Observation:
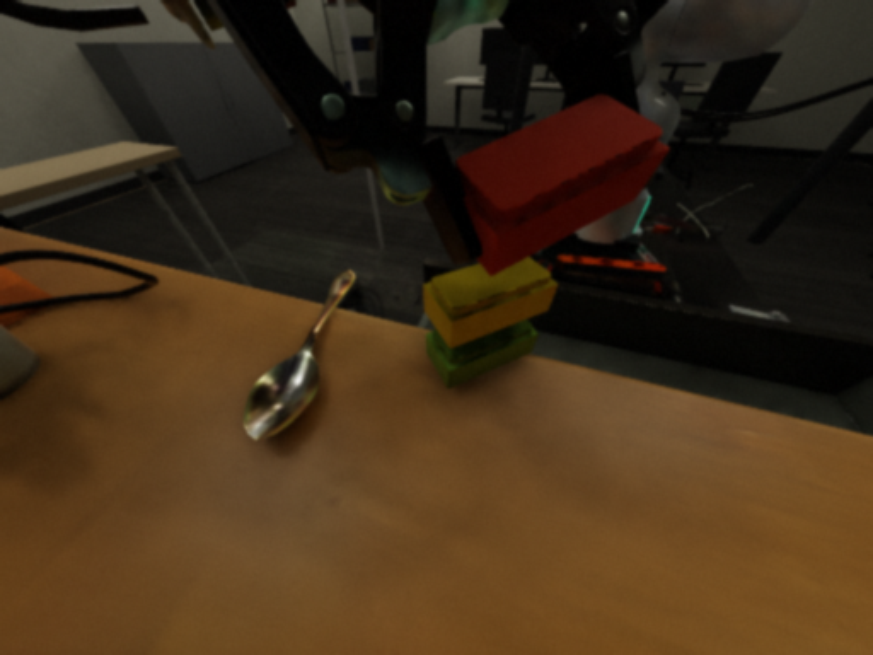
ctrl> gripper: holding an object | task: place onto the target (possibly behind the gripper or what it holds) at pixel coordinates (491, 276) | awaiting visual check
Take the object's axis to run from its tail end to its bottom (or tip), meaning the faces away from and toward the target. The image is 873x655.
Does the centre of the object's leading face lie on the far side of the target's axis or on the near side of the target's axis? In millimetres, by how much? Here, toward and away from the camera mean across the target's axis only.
8.6 mm to the near side
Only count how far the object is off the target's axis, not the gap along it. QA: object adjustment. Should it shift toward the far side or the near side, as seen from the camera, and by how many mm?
Far side, 8.6 mm
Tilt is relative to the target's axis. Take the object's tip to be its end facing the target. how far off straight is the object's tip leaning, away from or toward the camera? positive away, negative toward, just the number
+19°
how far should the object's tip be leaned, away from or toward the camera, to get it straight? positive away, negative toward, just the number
-19°
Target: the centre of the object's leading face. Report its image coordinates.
(537,210)
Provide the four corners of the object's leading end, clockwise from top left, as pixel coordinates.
(443,219), (576,155), (635,200), (490,277)
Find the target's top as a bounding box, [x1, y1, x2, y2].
[428, 250, 554, 310]
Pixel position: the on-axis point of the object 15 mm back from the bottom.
(549,173)
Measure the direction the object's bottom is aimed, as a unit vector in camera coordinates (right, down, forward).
[0.08, 0.42, 0.91]
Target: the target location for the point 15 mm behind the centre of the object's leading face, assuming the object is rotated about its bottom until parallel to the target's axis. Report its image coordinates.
(549,165)
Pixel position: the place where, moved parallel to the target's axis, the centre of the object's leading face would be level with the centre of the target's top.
(516,291)
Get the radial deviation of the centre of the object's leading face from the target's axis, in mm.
15.7
